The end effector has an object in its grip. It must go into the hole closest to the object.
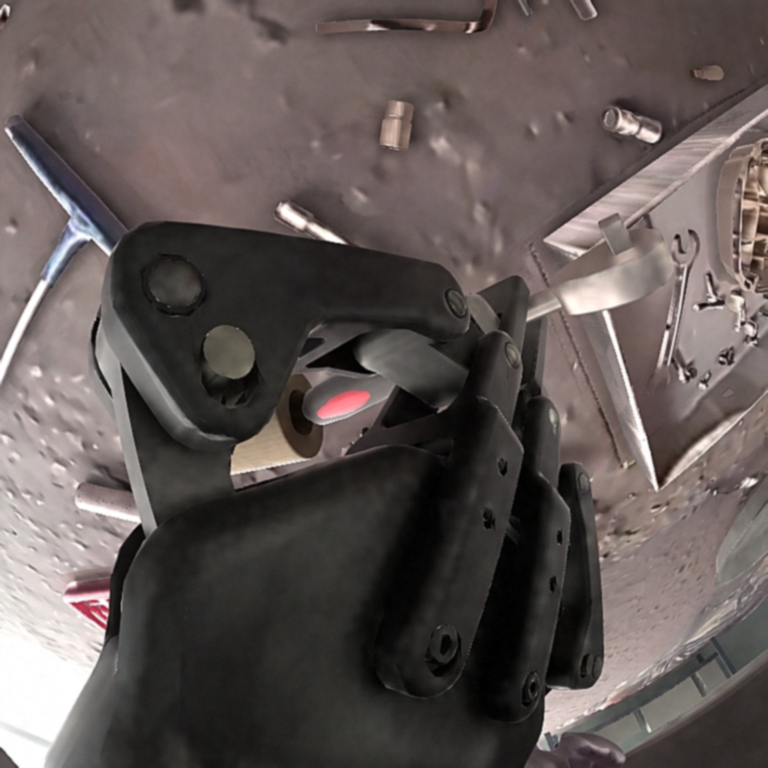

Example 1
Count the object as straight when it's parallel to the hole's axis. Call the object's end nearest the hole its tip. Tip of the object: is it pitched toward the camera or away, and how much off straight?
Away, 27°

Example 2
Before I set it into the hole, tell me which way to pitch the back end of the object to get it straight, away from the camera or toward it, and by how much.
Away from the camera by 27°

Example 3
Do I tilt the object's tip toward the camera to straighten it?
Yes.

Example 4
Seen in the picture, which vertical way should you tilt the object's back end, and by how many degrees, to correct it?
Down, 6°

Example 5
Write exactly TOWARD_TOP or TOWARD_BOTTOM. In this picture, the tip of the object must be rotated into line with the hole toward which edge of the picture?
TOWARD_TOP
